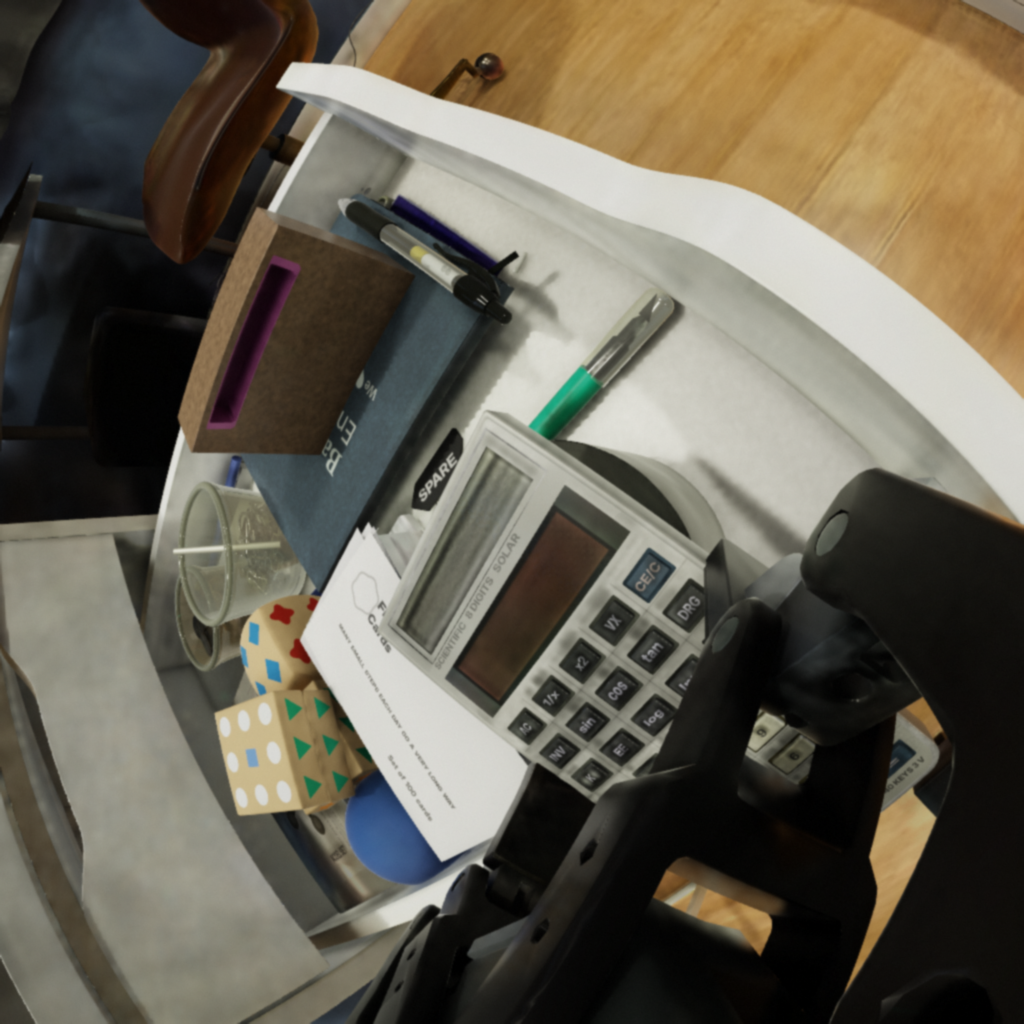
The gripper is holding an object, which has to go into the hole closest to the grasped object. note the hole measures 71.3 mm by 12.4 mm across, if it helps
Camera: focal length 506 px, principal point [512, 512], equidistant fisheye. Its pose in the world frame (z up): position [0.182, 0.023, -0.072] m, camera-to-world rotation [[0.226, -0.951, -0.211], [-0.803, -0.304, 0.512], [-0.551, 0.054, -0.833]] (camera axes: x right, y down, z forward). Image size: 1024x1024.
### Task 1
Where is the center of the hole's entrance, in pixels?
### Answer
[249, 349]
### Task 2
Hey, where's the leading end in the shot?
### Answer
[433, 529]
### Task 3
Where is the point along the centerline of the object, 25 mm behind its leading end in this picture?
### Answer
[510, 591]
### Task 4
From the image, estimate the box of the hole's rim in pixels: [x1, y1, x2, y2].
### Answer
[209, 264, 298, 423]
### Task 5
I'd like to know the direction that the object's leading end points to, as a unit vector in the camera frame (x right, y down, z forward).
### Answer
[-0.78, -0.58, 0.25]
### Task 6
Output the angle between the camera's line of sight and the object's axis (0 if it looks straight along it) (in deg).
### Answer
70
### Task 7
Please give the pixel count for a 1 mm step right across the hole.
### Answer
2.5
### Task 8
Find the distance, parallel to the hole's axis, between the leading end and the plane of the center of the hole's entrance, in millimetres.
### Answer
116.3 mm
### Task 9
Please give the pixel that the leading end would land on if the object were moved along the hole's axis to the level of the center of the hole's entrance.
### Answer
[269, 321]
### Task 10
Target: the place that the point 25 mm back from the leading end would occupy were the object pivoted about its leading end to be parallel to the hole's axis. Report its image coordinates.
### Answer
[495, 603]
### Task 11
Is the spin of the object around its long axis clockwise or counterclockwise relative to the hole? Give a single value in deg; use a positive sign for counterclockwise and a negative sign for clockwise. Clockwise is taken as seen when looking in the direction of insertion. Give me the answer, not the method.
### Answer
2
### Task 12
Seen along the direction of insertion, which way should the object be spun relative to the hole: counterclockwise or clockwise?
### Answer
It should be spun clockwise.
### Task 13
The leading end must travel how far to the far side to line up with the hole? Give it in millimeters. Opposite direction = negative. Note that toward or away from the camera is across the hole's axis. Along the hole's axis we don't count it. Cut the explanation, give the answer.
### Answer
5.2
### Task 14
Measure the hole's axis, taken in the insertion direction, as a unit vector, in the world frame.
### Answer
[0.42, 0.91, 0.00]
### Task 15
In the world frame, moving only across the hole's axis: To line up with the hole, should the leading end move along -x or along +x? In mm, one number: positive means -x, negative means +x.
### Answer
12.0
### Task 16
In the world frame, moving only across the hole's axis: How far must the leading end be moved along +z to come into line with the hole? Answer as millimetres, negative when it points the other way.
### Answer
3.6
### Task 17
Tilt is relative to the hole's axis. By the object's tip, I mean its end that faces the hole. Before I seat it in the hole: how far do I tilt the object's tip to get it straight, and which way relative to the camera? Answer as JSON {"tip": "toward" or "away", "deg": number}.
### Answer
{"tip": "away", "deg": 5}
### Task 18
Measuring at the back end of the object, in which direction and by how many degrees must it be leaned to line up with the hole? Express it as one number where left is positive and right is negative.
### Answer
+11°
